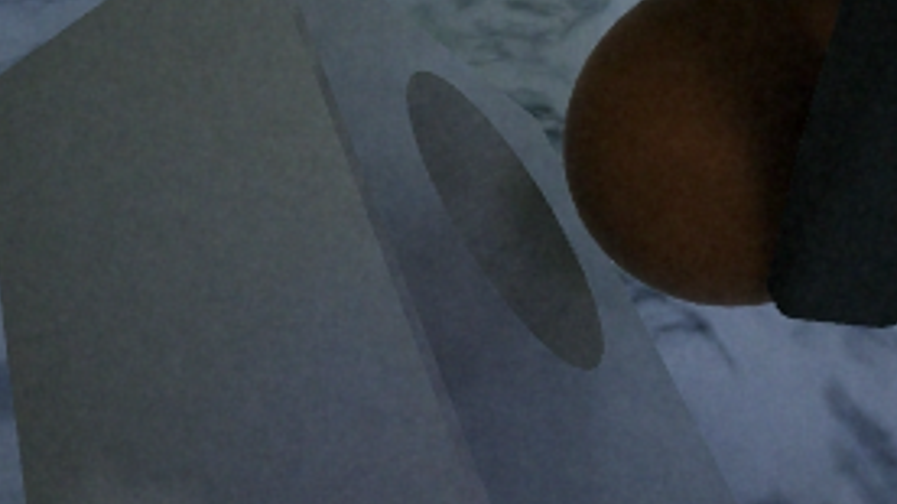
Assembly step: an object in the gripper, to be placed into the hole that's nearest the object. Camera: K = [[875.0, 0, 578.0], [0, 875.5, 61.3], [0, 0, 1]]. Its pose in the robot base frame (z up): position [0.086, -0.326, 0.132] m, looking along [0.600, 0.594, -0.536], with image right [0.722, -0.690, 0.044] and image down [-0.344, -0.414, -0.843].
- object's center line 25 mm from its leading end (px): (782, 108)
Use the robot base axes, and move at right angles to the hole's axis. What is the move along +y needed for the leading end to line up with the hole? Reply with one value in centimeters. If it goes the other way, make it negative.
0.22
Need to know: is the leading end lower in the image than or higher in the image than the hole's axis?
lower
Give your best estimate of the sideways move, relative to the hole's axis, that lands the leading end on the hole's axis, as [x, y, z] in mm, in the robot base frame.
[-2.8, 2.2, 5.3]
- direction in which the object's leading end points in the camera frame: [-0.86, 0.50, 0.08]
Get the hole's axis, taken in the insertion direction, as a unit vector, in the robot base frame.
[-0.73, 0.41, -0.55]
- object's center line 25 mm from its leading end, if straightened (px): (777, 98)
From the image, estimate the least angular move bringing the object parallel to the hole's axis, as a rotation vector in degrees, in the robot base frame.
[-2, -3, 0]
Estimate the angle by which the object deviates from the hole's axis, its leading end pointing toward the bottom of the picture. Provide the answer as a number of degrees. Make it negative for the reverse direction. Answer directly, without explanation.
-3
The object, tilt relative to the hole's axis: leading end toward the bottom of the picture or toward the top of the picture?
up
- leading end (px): (583, 220)
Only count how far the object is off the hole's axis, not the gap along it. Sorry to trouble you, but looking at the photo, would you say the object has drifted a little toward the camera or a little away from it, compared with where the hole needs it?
away
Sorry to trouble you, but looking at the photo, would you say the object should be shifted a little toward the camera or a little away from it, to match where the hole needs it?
toward
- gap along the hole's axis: 0.56 cm
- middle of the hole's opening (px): (510, 212)
